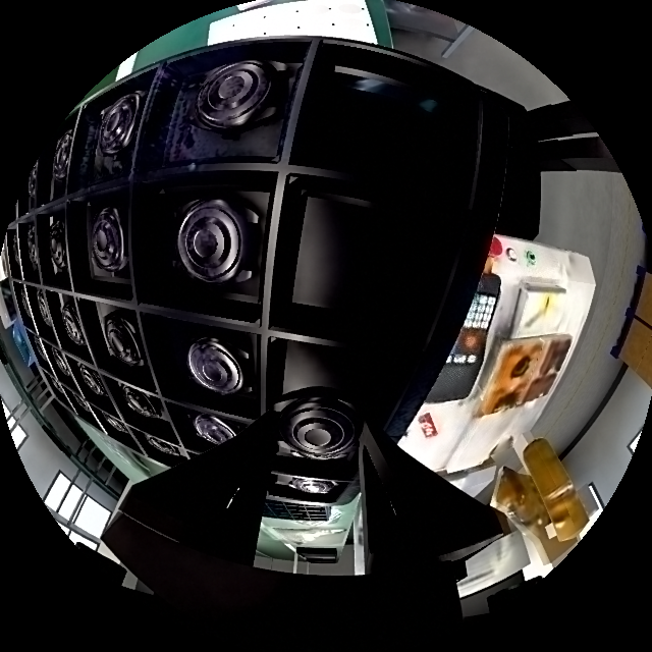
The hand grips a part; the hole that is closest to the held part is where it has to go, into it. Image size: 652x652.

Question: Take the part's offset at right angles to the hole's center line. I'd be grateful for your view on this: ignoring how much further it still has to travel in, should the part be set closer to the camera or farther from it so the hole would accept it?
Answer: closer
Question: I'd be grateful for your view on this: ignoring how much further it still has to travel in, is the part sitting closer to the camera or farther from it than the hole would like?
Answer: farther
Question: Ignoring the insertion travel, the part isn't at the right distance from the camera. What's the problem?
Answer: It's too far from the camera.
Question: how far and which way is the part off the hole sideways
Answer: 7.2 mm left
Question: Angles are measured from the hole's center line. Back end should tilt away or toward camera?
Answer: away
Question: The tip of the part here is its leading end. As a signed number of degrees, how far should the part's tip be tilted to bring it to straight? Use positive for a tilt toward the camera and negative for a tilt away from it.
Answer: +6°
